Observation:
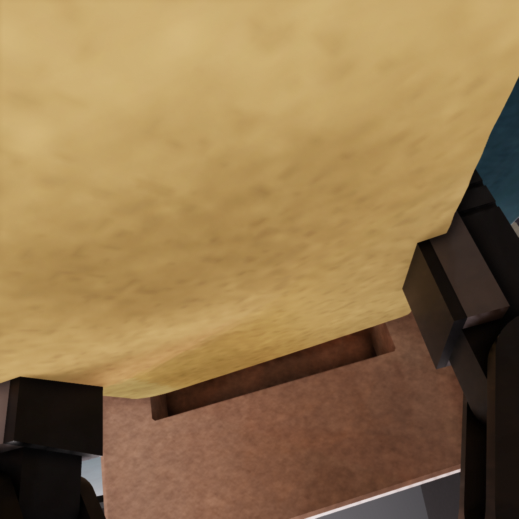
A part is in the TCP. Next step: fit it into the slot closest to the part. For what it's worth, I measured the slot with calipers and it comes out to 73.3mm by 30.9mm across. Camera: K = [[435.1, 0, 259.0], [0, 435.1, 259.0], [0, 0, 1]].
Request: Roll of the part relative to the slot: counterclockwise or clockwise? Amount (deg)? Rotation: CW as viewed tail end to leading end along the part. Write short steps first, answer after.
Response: Across its leading end, its midline runs from (149, 341) to (381, 264)
Matched to the slot, that would run from (149, 343) to (380, 262)
So it's rolled about 1° clockwise
Answer: Clockwise, 1°

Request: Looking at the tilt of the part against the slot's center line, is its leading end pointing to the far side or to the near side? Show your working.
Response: Leading end at (262, 303)
50 mm back along its center line: (198, 225)
If it were straight, that would be at (244, 167)
The difference has a component of 45.6 px to the near side
At about 4.72 px/mm, that's 45.6 / 4.72 = 9.7 mm
Its tail end leans asin(9.7 / 50) = 11° that way, so its leading end points to the far side
Answer: Far side
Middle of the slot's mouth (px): (265, 335)
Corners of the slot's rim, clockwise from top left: (139, 322), (360, 262), (401, 349), (152, 421)
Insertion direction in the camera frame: [0.06, 0.54, 0.84]
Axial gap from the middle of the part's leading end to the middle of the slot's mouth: 20.6 mm
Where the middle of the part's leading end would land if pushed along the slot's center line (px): (266, 334)
